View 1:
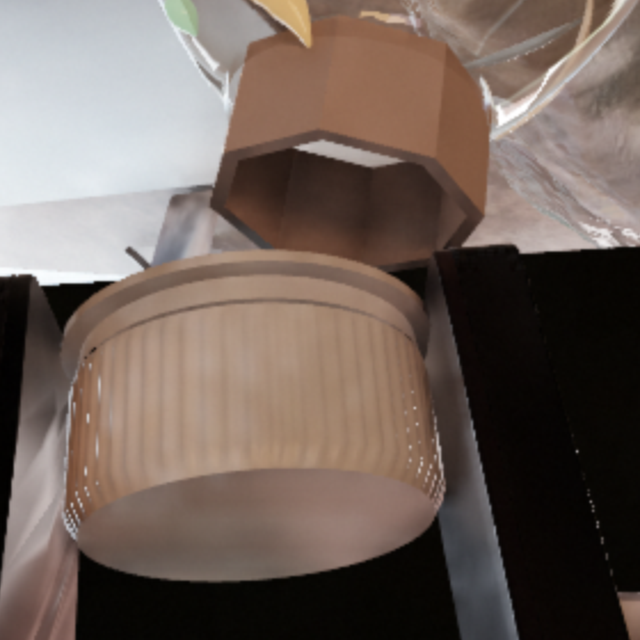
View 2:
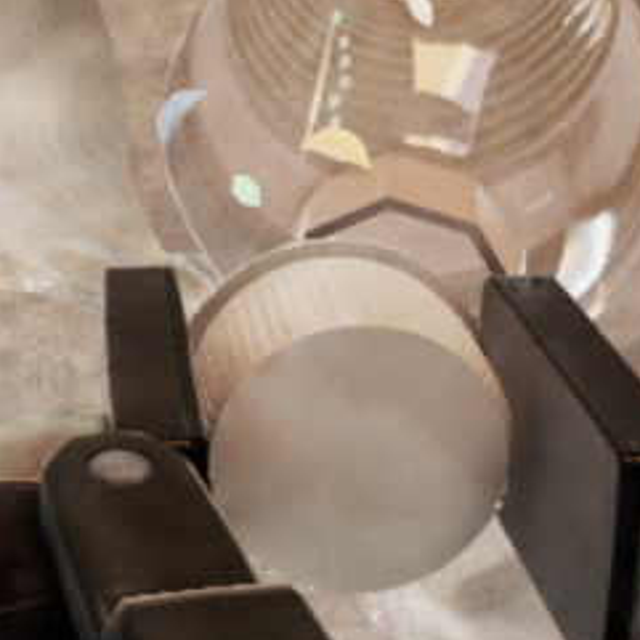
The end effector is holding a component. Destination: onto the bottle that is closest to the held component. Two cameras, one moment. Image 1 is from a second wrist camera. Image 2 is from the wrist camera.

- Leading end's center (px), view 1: x=249, y=344
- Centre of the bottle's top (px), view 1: x=342, y=211
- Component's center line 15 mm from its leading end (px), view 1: x=258, y=524
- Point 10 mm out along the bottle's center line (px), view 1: x=326, y=315
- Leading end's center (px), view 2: x=329, y=381
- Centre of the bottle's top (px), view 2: x=398, y=304
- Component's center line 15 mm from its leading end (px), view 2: x=357, y=458
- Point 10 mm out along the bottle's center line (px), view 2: x=396, y=352
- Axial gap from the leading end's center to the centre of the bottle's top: 12 mm
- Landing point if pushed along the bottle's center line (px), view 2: x=336, y=320
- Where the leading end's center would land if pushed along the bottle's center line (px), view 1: x=274, y=218
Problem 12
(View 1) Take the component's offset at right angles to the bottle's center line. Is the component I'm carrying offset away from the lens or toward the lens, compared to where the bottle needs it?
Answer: It's offset away from the lens.
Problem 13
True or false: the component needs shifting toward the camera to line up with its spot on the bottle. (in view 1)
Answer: True
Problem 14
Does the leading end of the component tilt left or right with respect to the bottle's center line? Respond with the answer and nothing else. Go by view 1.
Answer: Left
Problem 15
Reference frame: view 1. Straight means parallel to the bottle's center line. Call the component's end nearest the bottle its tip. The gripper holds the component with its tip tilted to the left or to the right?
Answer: The tip is tilted to the left.
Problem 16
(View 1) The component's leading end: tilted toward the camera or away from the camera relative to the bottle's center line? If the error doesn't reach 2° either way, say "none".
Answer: Away
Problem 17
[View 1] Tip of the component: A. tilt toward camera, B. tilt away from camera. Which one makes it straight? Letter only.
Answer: A
